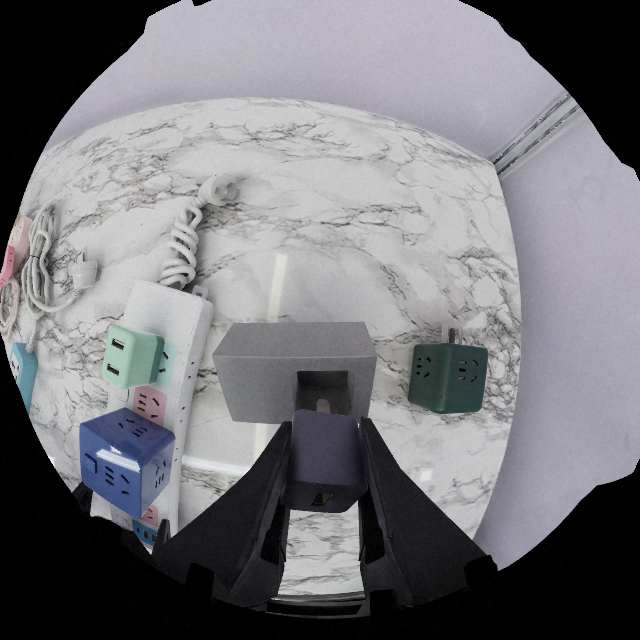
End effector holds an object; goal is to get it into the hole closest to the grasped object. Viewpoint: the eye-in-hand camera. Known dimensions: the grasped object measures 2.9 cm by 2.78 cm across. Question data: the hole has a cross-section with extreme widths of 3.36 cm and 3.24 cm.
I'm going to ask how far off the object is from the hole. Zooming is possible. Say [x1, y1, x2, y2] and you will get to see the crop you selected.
[220, 300, 430, 510]
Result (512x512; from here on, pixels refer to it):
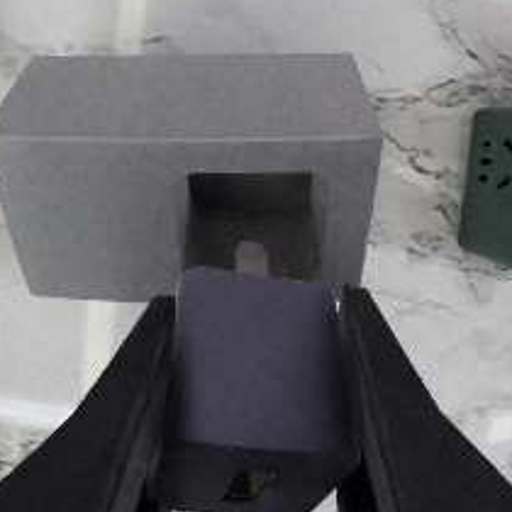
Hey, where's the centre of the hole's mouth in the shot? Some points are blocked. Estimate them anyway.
[251, 233]
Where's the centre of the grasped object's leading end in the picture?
[243, 265]
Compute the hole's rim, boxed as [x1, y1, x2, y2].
[170, 171, 332, 285]
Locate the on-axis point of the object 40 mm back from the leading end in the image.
[245, 438]
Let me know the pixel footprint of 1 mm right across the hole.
4.6
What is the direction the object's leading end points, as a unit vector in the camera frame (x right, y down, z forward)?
[-0.01, -0.42, 0.91]
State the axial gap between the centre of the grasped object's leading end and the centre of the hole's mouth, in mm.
8.9 mm
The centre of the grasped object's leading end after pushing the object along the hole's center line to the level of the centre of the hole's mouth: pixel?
[243, 236]
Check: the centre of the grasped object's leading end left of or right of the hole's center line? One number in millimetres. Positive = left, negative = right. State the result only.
1.8
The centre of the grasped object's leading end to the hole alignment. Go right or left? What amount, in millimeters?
right, 1.8 mm
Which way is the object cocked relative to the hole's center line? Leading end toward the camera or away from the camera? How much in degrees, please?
0°
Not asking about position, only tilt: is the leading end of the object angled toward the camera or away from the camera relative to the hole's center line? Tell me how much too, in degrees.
0°
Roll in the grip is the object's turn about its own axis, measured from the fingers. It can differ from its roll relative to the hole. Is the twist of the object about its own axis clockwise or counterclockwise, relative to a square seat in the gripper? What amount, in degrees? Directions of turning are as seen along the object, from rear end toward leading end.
clockwise, 14°
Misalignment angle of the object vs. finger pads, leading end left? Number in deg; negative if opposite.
1
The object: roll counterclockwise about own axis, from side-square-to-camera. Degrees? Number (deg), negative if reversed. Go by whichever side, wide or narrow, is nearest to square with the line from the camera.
-14
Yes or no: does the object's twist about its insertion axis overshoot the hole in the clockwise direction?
Yes
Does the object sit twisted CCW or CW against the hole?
It sits twisted 15° CW.
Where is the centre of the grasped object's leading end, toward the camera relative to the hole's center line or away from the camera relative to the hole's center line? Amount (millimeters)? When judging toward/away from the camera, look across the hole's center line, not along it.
away, 0.6 mm
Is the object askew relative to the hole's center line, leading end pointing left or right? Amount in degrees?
0°
